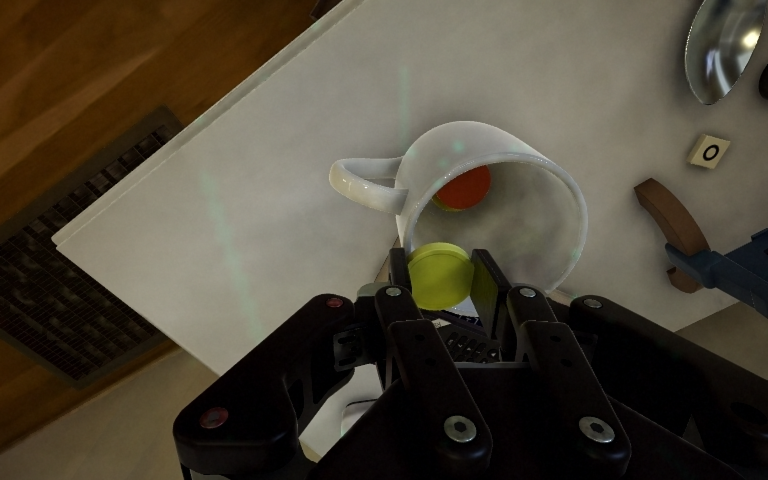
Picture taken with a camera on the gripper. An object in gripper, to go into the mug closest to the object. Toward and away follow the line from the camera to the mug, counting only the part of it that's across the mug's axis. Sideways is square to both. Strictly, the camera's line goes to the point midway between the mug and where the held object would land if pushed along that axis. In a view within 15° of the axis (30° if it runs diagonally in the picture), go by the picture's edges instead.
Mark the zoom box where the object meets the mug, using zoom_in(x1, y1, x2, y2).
zoom_in(250, 30, 700, 480)
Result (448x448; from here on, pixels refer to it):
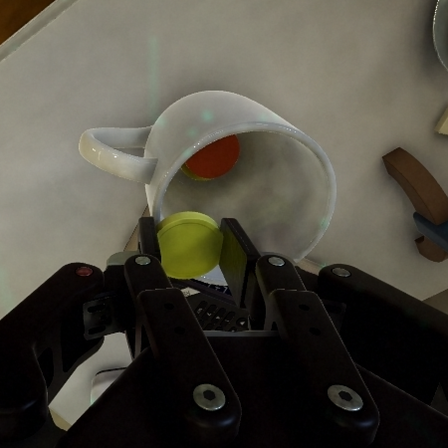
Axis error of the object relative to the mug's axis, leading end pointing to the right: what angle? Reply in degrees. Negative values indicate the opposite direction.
2.7
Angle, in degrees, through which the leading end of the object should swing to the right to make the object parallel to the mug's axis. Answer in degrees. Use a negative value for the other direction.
-2.7
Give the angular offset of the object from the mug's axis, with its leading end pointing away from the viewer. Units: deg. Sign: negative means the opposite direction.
-2.2
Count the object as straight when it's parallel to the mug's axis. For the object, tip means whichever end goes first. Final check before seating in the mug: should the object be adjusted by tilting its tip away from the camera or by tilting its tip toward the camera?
It should be adjusted by tilting its tip 2.2° away from the camera.
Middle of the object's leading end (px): (185, 242)
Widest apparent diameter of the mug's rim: 177 px
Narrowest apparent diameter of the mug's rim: 142 px
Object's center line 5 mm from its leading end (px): (187, 249)
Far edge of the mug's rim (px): (270, 274)
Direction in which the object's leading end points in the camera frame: [-0.03, -0.51, 0.86]
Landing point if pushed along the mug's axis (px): (183, 236)
